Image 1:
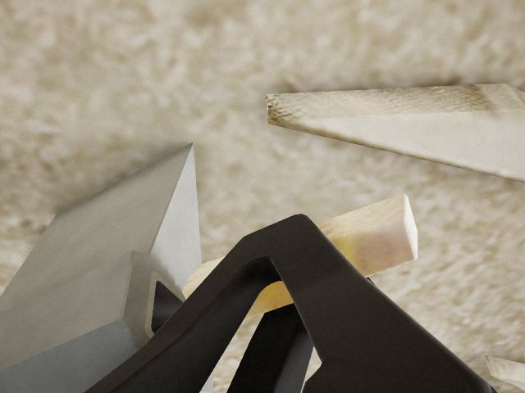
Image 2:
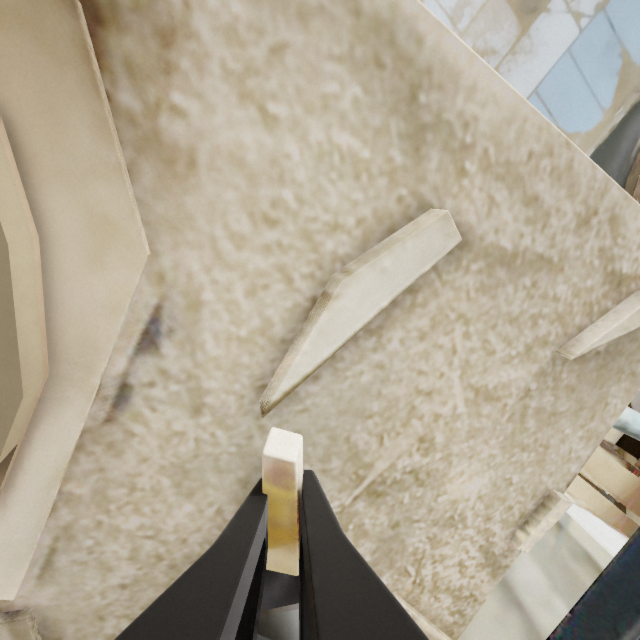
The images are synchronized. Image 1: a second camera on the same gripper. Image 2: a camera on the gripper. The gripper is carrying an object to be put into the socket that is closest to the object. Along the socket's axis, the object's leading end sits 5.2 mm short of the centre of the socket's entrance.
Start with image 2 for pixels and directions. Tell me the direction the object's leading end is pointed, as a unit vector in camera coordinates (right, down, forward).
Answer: [-0.04, 0.91, 0.42]

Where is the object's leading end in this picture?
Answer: (284, 557)

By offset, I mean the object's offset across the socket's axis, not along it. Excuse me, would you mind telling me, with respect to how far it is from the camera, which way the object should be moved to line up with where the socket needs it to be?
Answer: Nearer the camera

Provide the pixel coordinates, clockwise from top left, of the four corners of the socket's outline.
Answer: (258, 567), (302, 559), (310, 600), (261, 611)

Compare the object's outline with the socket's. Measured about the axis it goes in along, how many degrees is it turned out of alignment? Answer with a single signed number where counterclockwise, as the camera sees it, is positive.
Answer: -21 degrees

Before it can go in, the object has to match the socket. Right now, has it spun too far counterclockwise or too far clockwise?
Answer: clockwise

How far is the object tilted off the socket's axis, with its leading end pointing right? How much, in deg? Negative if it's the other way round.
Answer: 0

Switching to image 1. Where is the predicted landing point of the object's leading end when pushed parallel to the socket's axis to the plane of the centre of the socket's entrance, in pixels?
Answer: (178, 308)

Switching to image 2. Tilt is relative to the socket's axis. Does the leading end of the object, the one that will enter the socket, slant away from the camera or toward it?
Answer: away

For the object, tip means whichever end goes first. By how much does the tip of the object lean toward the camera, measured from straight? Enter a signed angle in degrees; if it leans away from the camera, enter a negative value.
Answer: -6°

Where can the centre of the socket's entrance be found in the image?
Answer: (283, 583)

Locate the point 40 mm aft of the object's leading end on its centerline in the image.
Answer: (283, 461)

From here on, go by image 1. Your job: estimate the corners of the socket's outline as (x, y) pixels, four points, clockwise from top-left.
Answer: (156, 278), (196, 314), (193, 365), (149, 330)

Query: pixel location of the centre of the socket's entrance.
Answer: (174, 321)

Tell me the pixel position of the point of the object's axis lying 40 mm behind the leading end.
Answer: (378, 237)

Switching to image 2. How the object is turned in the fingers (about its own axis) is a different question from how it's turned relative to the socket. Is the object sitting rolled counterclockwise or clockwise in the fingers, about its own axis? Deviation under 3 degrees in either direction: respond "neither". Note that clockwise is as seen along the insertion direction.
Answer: Clockwise

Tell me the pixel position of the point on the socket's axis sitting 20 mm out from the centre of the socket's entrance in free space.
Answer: (283, 533)

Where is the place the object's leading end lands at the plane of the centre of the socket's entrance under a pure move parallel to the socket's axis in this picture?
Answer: (284, 569)

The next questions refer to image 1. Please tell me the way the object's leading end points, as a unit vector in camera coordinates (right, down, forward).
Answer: [-0.85, 0.35, 0.40]

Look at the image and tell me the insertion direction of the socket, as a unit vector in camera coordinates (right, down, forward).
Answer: [-0.86, 0.40, 0.32]

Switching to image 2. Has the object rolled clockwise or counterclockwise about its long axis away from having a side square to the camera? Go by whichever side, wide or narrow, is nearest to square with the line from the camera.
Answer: Clockwise

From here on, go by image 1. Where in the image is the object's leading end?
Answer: (199, 299)

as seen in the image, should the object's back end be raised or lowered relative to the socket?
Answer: it should be raised.

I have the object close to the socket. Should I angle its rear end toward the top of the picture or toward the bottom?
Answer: Top
